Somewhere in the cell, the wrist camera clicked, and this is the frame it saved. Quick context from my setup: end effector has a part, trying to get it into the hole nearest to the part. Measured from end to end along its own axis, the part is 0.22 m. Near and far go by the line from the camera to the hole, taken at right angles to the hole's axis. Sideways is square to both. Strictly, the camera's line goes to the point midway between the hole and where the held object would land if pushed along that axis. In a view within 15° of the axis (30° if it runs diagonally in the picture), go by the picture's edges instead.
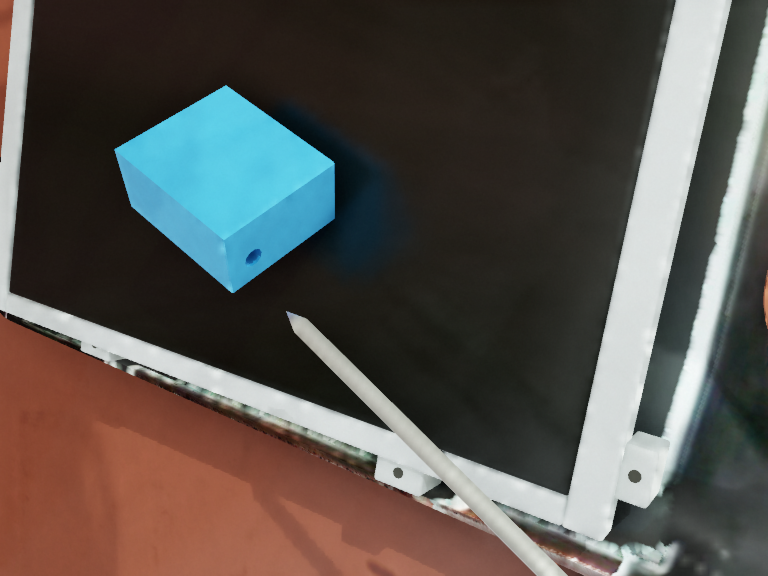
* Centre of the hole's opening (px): (253, 257)
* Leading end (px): (285, 310)
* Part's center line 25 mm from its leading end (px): (351, 375)
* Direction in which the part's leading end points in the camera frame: [-0.69, -0.63, 0.37]
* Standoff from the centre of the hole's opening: 20 mm
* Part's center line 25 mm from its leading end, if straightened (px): (355, 369)
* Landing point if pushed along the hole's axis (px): (233, 266)
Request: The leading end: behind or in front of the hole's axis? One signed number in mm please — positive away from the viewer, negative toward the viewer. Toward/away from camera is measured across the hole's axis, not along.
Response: -5
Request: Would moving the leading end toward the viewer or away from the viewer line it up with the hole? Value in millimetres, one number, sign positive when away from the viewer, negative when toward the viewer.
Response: 5
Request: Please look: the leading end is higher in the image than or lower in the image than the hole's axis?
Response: Lower
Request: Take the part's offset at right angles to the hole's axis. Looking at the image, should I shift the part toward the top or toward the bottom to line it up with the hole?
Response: Shift it toward the top of the image.
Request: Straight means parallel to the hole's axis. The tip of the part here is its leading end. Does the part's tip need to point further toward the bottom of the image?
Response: Yes
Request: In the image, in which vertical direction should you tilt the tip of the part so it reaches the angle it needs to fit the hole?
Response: Down
